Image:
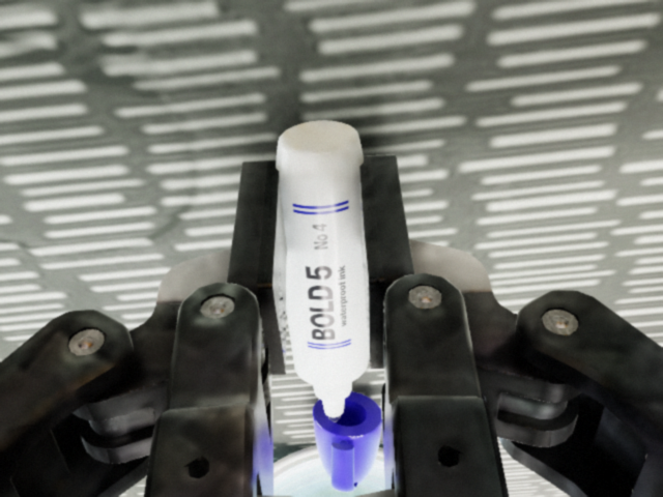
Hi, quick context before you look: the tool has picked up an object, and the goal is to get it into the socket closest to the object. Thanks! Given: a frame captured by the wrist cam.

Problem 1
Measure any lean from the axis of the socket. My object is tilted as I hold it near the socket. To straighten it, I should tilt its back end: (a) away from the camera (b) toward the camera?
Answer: a
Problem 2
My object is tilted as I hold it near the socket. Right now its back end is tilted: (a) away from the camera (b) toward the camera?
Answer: b
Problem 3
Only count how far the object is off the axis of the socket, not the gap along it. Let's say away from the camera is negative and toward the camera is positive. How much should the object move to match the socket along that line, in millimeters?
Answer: -2.9 mm
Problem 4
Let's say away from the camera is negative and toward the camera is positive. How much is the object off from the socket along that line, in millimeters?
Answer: +2.9 mm
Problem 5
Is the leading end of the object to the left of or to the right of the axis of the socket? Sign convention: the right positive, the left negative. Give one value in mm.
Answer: -4.1
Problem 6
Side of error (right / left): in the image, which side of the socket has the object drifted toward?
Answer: Left
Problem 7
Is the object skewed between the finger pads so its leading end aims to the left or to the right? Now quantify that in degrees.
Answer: 0 degrees
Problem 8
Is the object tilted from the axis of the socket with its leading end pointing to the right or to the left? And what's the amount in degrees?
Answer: right, 1 degree
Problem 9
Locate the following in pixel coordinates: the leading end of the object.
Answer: [334, 421]
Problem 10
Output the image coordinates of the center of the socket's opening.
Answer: [347, 413]
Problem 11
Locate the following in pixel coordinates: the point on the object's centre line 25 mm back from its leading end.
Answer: [332, 385]
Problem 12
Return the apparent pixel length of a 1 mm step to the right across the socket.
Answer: 3.1
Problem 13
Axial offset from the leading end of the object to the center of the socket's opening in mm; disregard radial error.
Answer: 0.8 mm
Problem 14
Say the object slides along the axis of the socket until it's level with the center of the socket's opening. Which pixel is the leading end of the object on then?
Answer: [334, 422]
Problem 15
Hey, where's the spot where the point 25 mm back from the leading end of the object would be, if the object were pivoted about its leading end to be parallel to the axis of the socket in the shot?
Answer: [333, 383]
